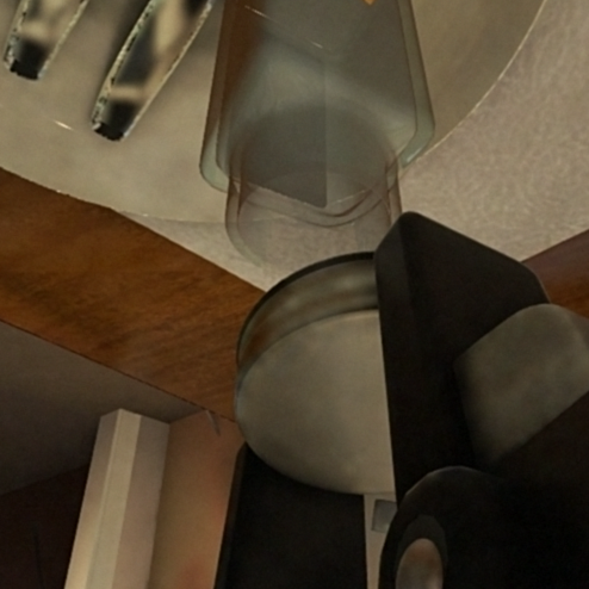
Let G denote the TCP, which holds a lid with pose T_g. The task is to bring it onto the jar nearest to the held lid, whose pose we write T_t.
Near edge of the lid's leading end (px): (375, 247)

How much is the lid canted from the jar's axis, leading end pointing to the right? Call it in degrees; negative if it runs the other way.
0
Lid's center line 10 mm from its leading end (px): (378, 410)
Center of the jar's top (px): (314, 229)

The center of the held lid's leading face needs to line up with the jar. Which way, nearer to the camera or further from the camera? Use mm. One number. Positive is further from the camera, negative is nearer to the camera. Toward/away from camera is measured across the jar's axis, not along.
9

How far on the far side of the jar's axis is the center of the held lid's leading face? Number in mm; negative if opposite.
-9

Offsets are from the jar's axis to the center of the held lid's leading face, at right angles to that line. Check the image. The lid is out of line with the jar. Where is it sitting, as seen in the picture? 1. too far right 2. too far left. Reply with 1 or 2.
1

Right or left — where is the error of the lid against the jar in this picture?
Right

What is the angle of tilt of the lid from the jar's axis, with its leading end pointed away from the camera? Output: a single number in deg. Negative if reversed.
18
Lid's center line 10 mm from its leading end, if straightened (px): (378, 421)
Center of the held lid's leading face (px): (373, 361)
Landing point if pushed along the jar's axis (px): (362, 198)
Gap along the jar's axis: 36 mm
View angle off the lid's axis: 45 degrees
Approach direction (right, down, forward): [-0.04, -0.84, 0.54]
